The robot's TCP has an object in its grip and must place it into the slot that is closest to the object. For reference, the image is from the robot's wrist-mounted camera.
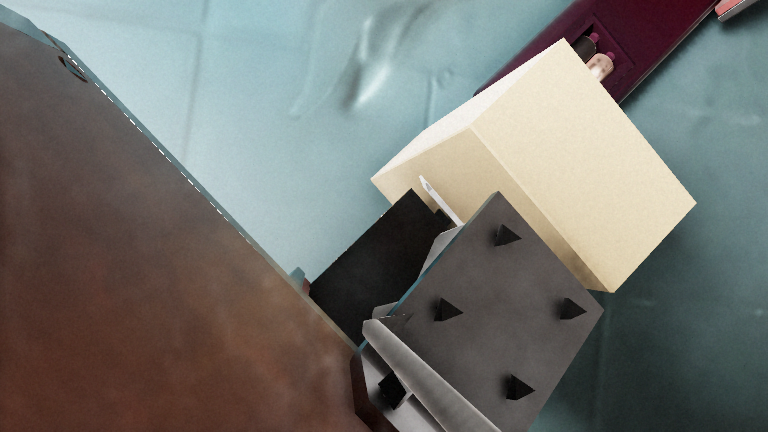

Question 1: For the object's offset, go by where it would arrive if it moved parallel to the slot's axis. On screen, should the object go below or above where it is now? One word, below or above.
below

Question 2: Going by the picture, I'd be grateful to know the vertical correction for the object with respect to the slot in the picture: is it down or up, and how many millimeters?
Down, 3.3 mm

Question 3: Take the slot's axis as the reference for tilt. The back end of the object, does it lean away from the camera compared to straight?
No

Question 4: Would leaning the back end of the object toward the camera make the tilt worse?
Yes

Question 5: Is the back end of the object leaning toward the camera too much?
Yes
